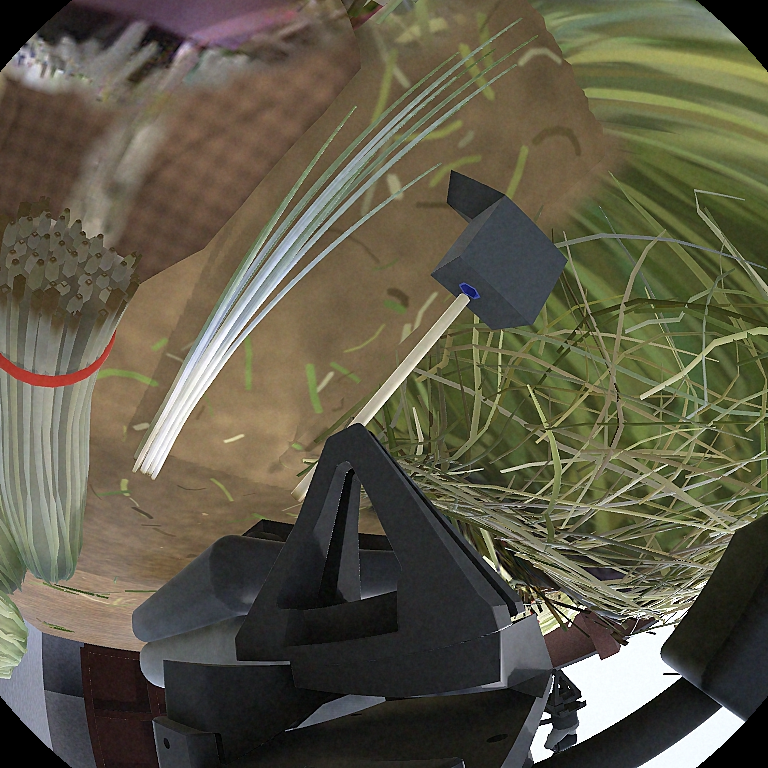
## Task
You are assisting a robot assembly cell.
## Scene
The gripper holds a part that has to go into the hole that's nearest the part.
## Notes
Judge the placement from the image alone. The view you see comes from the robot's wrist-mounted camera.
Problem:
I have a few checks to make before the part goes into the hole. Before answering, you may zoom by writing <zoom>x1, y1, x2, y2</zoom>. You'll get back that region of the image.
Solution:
<zoom>410, 250, 520, 360</zoom>
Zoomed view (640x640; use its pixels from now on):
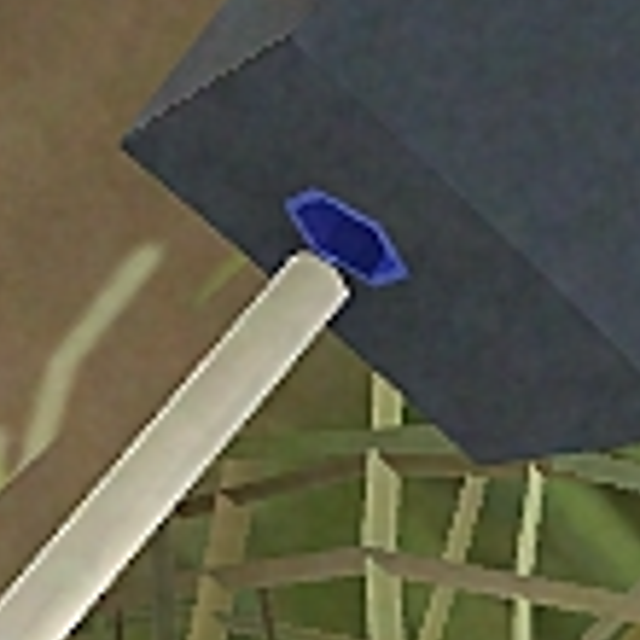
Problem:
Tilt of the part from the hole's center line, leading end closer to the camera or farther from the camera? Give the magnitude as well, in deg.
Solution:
3.2° farther
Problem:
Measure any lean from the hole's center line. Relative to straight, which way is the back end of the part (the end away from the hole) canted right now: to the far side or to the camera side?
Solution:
Camera side
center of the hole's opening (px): x=345, y=238
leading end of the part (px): x=319, y=276
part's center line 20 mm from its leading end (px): x=146, y=483
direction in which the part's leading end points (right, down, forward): [0.64, -0.75, 0.14]
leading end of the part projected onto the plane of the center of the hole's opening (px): x=345, y=239
